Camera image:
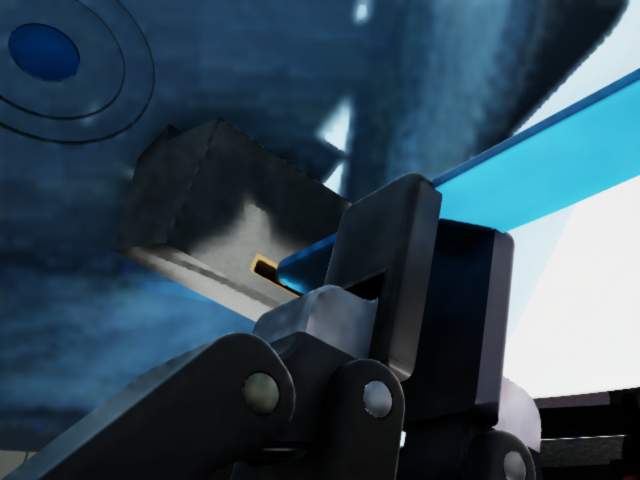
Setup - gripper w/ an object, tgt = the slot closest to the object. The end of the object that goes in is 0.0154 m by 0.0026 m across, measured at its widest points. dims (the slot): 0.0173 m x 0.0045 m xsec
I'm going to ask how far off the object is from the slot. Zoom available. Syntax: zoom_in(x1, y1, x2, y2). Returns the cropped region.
zoom_in(150, 200, 350, 400)
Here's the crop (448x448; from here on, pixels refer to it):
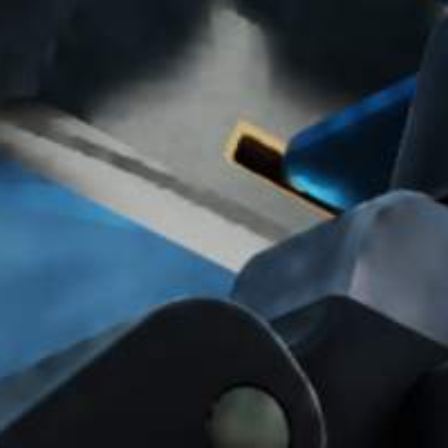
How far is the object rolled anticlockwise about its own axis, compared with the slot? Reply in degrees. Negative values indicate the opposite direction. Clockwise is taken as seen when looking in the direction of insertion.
-1
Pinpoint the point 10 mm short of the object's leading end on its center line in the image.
(375,163)
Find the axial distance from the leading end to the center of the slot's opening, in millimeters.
12.9 mm
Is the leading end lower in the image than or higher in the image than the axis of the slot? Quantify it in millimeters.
lower, 1.7 mm
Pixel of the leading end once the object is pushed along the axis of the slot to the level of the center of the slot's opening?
(259,191)
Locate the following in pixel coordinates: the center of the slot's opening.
(298,175)
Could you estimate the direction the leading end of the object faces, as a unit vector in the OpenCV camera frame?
[-0.57, 0.31, 0.76]
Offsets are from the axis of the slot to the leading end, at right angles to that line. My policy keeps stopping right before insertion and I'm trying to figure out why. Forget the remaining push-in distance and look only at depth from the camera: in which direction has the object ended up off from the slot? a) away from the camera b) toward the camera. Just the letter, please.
b
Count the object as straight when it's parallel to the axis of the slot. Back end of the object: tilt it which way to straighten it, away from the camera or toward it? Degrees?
Toward the camera, 3°
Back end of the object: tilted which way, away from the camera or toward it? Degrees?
Away from the camera, 3°
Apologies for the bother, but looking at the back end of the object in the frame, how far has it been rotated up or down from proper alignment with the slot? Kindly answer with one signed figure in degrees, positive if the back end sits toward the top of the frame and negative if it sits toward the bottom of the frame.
+14°
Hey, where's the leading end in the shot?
(321,189)
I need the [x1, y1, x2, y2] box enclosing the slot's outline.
[231, 123, 363, 224]
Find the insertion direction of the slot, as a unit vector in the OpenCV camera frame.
[-0.56, 0.07, 0.82]
